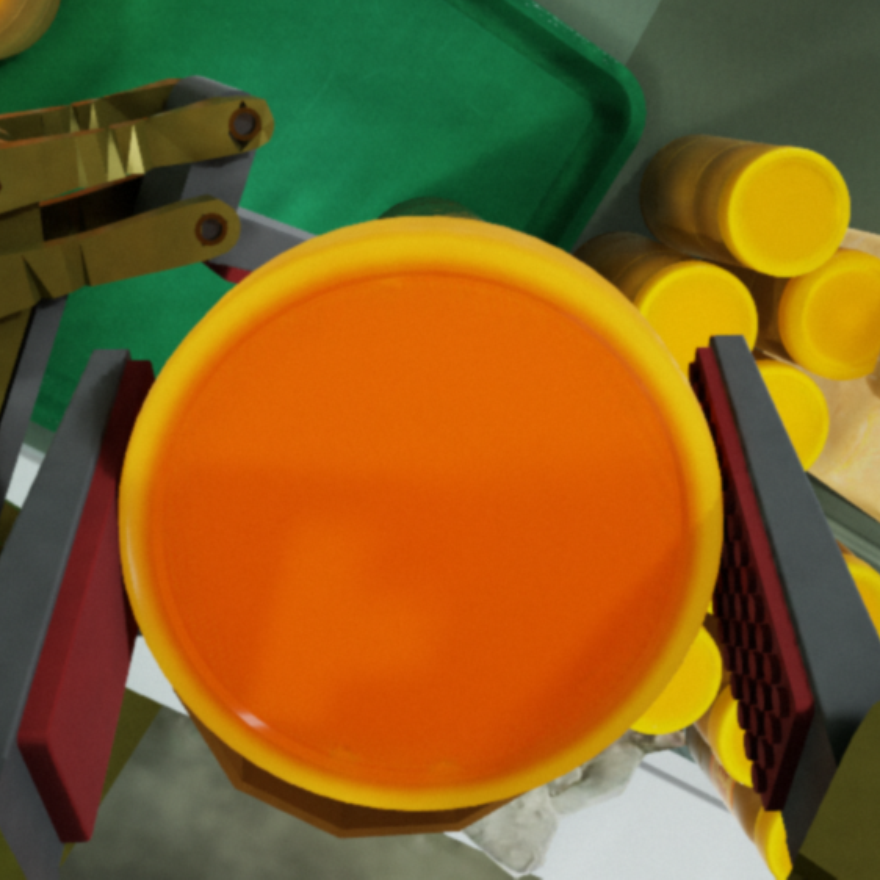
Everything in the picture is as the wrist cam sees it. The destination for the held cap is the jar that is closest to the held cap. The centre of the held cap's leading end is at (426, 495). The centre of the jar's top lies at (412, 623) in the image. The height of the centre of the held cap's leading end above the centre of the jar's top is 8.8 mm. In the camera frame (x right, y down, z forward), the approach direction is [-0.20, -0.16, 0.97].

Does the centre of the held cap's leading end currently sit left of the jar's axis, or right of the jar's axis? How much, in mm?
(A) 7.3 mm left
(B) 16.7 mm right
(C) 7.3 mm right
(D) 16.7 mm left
C
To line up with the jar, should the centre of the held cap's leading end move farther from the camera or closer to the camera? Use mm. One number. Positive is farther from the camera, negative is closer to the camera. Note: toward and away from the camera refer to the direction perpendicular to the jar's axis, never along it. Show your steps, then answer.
Leading end at (426, 495), jar at (412, 623)
Gap along the axis ≈ 8.8 mm
Pushed straight on, it lands at (418, 474)
Its miss has a component of 138.1 px closer to the camera
Scale that way ≈ 6.58 px/mm
Offset = 138.1 / 6.58 = 21.0 mm
=> 21.0
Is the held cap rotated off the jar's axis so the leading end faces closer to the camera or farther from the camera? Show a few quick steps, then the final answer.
Leading end at (426, 495)
10 mm back along its center line: (424, 521)
If it were straight, that would be at (437, 522)
The difference has a component of 4.5 px closer to the camera
At about 7.5 px/mm, that's 4.5 / 7.5 = 0.6 mm
Its back end leans asin(0.6 / 10) = 3° that way, so its leading end points farther from the camera
=> Farther
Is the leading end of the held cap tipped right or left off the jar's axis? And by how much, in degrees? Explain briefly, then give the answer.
Leading end at (426, 495)
10 mm back along its center line: (424, 521)
If it were straight, that would be at (437, 522)
The difference has a component of 11.7 px left
At about 8.05 px/mm, that's 11.7 / 8.05 = 1.5 mm
Its back end leans asin(1.5 / 10) = 9° that way, so its leading end points right
=> Right, 9 degrees
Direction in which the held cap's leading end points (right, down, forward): [-0.04, -0.14, 0.99]
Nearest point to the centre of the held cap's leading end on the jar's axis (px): (419, 651)
